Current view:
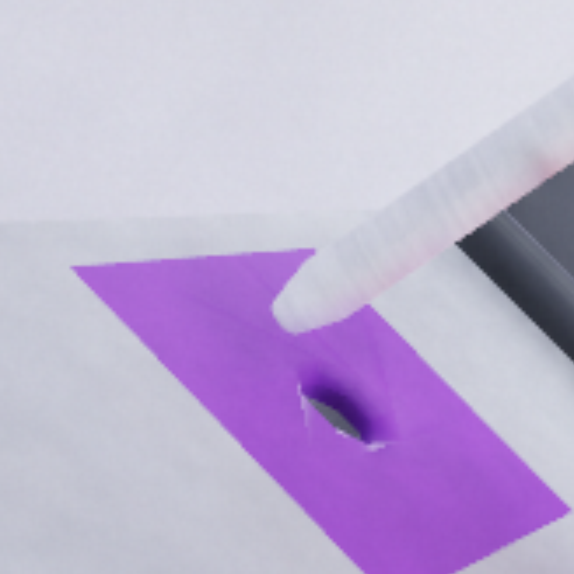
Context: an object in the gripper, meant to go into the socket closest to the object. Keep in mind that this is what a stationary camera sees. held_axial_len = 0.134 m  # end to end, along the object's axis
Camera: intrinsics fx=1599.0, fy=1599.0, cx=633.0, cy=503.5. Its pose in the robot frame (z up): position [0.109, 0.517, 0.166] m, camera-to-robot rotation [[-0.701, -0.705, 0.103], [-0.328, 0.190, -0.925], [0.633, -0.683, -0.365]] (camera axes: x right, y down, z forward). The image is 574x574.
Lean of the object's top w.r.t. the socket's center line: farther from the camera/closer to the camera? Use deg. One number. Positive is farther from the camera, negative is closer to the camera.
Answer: 14
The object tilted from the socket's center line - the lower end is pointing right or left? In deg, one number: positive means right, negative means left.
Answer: -17
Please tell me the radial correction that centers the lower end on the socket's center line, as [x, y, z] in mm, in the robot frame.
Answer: [-4.7, -9.9, 0.0]
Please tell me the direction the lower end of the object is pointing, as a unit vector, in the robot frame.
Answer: [0.20, 0.31, -0.93]
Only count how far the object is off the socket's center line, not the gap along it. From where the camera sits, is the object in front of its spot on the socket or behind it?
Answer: in front
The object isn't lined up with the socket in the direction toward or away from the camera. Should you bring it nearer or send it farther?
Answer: Farther
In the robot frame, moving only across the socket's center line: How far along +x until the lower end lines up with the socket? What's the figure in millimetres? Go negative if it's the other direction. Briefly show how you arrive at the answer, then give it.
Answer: Move right ≈ 7.7 mm, along [-0.94, -0.33, 0.00]
Move farther from the camera ≈ 7.8 mm, along [0.33, -0.94, 0.00]
x: 7.7 × -0.94 + 7.8 × 0.33 = -4.7 mm
So: -4.7
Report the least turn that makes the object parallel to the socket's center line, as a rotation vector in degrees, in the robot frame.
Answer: [-18, 12, 0]
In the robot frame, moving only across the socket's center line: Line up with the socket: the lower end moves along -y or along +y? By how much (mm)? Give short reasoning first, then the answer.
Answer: Move right ≈ 7.7 mm, along [-0.94, -0.33, 0.00]
Move farther from the camera ≈ 7.8 mm, along [0.33, -0.94, 0.00]
y: 7.7 × -0.33 + 7.8 × -0.94 = -9.9 mm
So: -y, 9.9 mm
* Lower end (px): [280, 321]
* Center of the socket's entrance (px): [348, 401]
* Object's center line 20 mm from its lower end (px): [504, 166]
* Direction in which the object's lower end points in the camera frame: [-0.83, 0.56, 0.07]
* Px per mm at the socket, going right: 12.7
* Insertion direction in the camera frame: [-0.63, 0.68, 0.36]
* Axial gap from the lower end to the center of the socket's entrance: 5.5 mm
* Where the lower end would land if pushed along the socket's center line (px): [239, 374]
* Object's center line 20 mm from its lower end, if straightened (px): [440, 111]
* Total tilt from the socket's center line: 22°
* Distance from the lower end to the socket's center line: 10.9 mm
